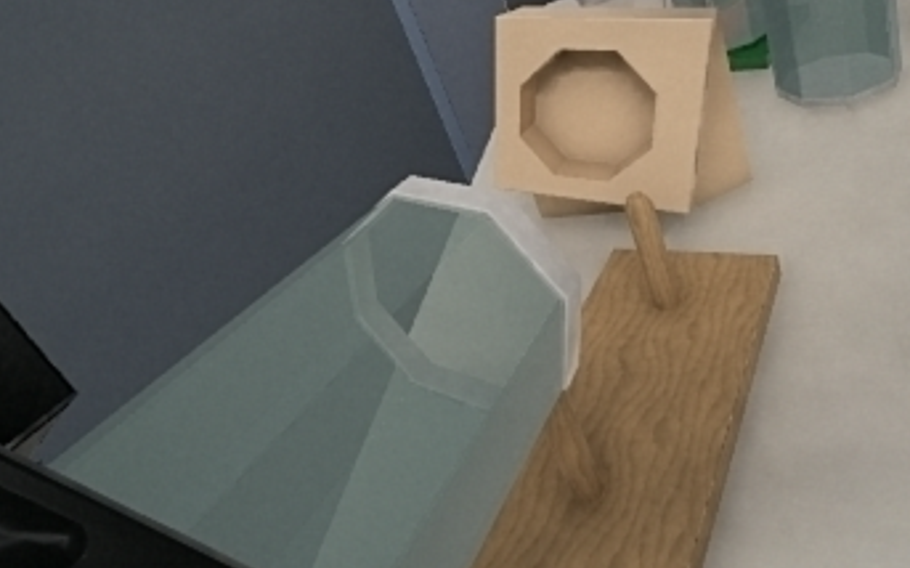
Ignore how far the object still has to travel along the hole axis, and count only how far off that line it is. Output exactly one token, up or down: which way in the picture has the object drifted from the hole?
down

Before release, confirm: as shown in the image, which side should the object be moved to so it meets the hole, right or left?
Left

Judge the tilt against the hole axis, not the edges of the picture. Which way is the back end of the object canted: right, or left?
It's canted left.

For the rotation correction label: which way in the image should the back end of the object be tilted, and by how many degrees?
Right, 5°

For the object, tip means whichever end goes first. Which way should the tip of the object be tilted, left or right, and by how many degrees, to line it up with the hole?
Left, 5 degrees

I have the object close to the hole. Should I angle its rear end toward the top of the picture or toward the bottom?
Top

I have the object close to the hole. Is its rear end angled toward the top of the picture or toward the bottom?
Bottom

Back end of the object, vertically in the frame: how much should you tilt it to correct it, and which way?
6°, up
